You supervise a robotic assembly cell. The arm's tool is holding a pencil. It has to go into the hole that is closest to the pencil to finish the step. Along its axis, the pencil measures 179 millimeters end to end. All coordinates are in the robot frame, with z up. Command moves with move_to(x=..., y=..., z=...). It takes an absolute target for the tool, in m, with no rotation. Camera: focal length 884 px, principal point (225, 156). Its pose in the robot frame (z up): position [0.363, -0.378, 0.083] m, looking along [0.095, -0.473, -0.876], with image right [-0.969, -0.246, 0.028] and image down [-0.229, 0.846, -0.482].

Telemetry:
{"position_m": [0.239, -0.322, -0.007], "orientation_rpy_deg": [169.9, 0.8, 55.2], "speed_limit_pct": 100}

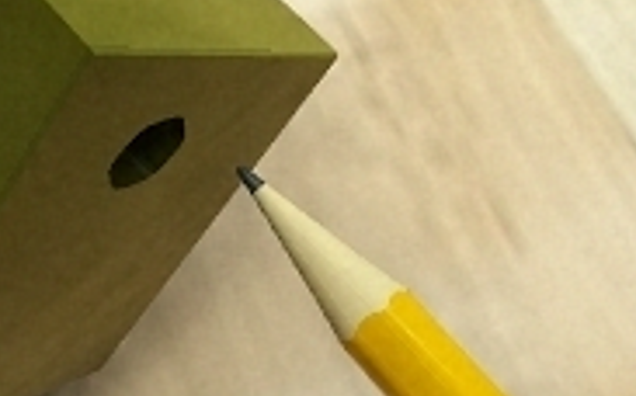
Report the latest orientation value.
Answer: [169.9, 0.8, 55.2]
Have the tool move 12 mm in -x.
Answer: move_to(x=0.227, y=-0.322, z=-0.007)
